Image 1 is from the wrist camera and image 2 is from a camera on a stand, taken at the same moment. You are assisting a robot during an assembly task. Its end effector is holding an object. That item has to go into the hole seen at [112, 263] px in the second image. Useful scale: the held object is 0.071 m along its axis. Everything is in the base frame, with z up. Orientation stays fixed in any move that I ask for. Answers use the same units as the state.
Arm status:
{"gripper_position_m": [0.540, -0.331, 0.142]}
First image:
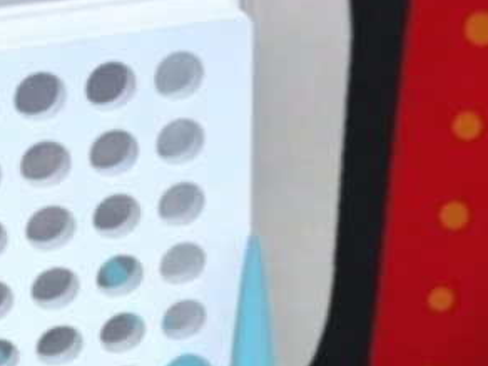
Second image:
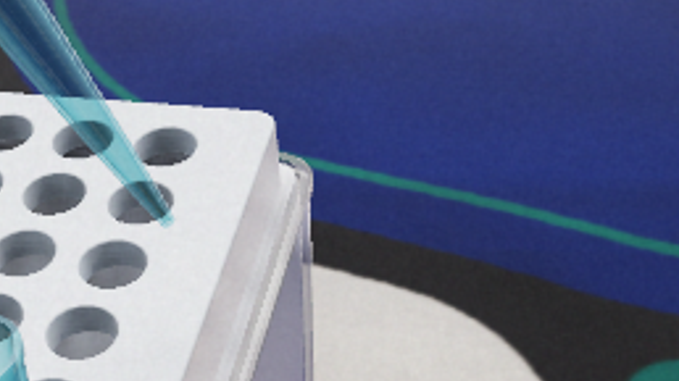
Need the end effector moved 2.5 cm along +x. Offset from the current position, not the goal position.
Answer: [0.025, 0.000, 0.000]
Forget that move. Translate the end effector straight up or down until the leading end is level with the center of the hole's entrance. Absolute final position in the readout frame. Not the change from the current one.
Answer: [0.540, -0.331, 0.133]
